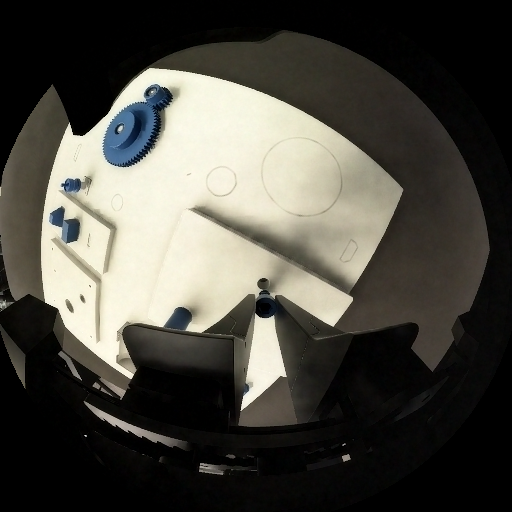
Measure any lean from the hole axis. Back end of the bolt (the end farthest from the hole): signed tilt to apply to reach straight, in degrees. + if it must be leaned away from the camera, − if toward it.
11°
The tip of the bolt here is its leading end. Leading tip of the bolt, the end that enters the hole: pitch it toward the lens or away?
Toward the lens
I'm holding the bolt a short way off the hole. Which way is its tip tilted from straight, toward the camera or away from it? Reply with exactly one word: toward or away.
away
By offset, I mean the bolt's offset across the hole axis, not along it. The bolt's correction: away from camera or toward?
Toward the camera.
